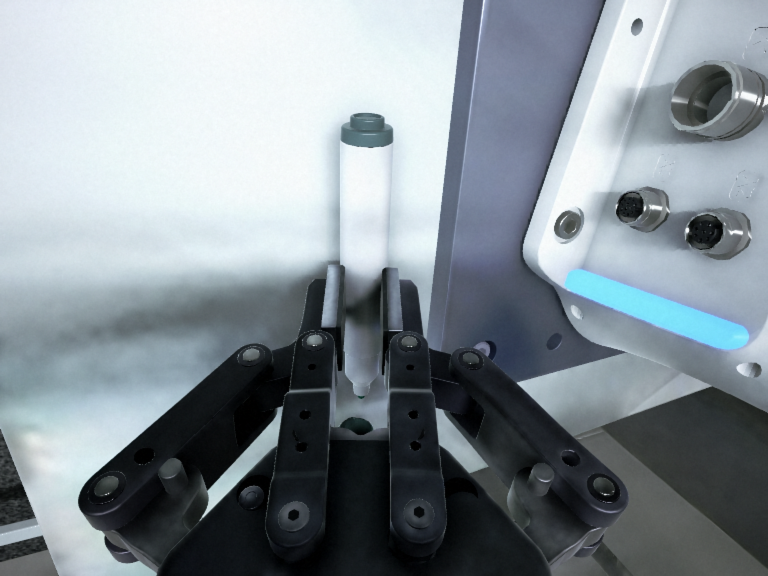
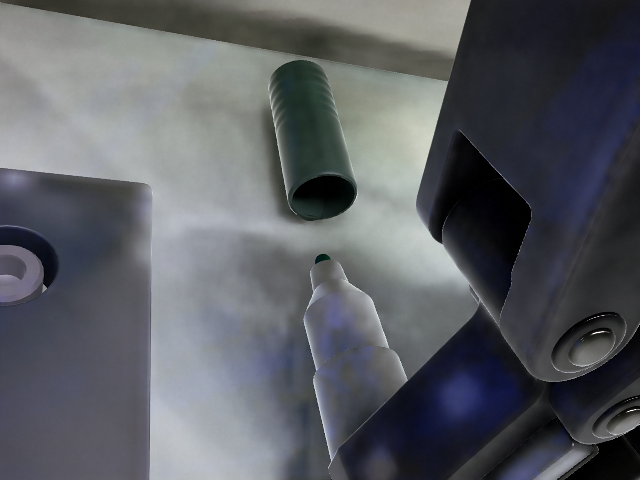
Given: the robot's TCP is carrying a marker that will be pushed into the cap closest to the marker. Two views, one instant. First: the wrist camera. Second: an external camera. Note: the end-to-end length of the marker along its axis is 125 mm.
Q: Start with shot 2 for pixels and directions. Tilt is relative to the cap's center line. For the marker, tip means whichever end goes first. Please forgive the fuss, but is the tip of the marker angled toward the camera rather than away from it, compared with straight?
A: No
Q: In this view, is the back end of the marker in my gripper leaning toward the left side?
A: No
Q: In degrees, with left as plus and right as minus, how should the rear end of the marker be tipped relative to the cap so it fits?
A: +4.2°
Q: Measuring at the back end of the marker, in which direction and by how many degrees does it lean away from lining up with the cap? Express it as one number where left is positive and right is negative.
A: -4.2°
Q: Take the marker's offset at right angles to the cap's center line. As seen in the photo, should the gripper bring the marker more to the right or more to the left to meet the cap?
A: It should bring it more to the right.
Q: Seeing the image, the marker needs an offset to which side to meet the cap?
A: The right
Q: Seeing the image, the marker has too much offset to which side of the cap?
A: The left
